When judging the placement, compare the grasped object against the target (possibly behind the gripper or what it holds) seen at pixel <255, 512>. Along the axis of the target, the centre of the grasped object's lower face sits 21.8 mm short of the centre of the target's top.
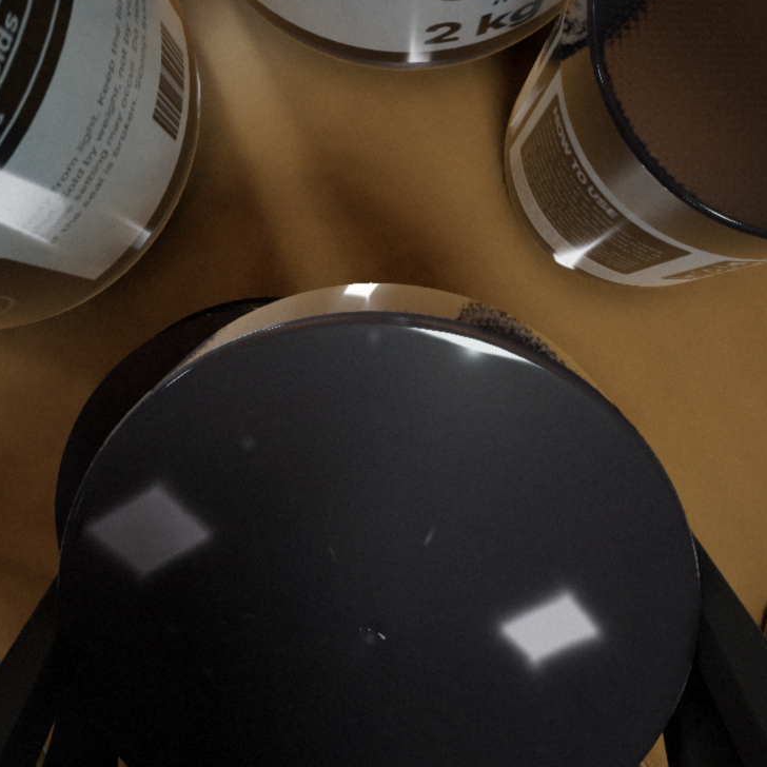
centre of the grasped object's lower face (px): (377, 545)
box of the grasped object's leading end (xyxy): [114, 284, 645, 761]
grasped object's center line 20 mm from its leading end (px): (374, 613)
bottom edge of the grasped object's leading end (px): (378, 762)
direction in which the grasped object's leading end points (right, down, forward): [0.03, -0.26, 0.96]
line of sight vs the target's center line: 15.9 degrees
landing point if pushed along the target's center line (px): (378, 517)
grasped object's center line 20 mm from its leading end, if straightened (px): (375, 580)
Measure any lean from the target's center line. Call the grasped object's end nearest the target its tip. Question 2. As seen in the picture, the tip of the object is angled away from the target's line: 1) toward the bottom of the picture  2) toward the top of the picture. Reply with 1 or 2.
2
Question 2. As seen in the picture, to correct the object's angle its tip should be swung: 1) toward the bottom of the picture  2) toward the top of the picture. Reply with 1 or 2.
1
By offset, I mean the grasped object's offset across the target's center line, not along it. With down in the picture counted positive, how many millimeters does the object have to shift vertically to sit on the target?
-1 mm
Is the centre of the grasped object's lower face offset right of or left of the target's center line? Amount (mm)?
right, 25 mm
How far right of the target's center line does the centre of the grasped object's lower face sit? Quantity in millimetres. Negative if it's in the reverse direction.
25
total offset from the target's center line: 25 mm
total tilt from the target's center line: 14.5 degrees
